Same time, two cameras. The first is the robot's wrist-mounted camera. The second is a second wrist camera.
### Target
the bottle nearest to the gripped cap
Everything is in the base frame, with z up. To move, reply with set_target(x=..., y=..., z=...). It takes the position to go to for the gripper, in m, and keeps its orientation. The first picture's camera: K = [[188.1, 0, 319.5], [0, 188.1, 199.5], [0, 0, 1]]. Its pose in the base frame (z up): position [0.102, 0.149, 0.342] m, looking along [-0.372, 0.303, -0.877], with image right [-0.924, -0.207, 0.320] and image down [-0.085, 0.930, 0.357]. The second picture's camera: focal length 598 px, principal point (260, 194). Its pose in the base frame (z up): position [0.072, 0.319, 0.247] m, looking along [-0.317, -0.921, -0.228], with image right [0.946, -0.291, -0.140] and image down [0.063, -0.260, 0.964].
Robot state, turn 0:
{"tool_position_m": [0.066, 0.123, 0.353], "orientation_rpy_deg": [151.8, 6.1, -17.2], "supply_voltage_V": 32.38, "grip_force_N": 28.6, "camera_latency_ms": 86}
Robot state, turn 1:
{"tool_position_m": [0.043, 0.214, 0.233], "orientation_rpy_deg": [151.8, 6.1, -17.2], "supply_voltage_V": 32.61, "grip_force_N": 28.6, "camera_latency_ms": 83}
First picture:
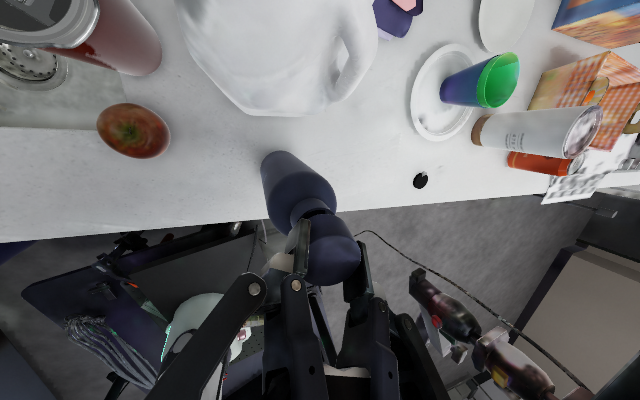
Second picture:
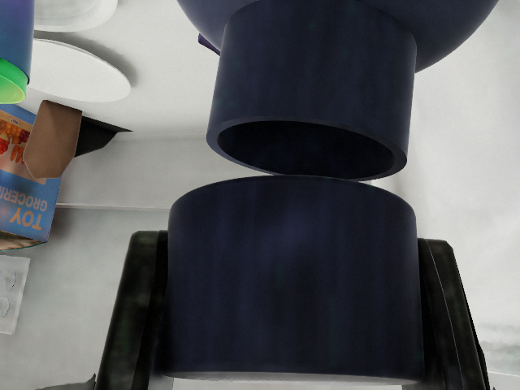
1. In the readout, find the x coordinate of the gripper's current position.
0.043 m
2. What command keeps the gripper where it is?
set_target(x=0.043, y=0.214, z=0.233)
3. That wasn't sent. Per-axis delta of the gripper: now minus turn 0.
[-0.023, 0.091, -0.120]
